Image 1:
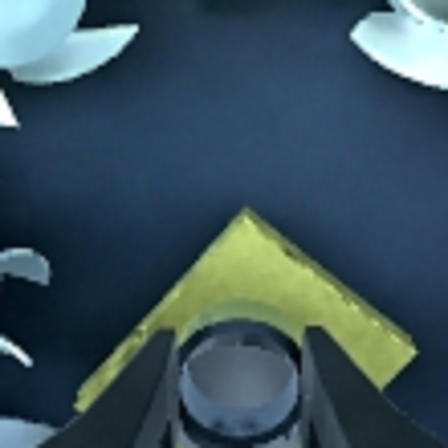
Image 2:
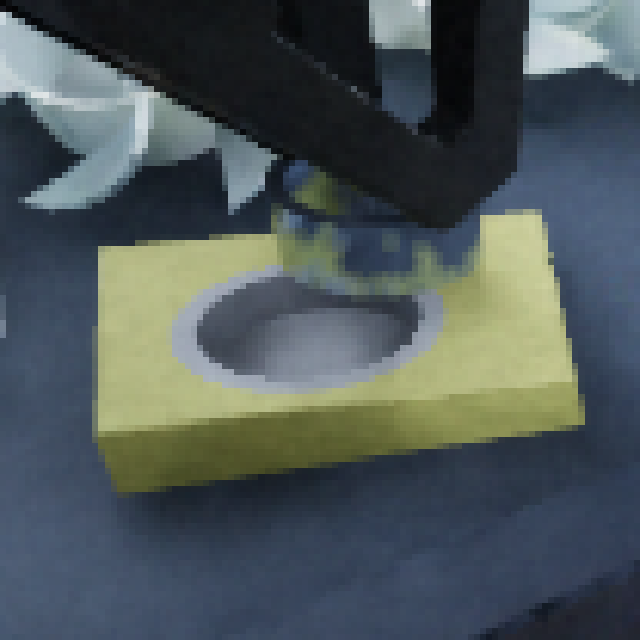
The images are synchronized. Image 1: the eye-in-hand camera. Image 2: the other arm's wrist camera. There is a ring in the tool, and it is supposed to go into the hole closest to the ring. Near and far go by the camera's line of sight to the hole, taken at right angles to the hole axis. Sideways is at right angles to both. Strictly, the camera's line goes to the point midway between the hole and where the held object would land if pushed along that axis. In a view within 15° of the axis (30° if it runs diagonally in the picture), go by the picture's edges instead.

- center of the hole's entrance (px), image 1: (237, 403)
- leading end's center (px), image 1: (241, 361)
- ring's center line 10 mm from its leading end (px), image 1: (239, 383)
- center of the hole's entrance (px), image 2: (311, 323)
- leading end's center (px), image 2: (383, 250)
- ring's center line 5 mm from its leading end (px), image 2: (378, 219)
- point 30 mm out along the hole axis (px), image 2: (254, 132)
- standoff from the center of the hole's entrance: 6.1 mm
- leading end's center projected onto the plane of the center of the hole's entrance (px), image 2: (392, 286)
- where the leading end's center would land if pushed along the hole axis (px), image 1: (242, 347)
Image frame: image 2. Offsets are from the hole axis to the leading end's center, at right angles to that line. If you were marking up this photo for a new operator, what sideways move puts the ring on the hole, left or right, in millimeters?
Left, 10.2 mm
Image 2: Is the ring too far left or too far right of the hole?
right
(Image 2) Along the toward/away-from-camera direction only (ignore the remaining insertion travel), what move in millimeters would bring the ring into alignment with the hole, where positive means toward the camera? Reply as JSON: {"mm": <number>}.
{"mm": 6.2}
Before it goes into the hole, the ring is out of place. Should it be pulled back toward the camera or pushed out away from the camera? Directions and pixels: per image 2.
Pulled back
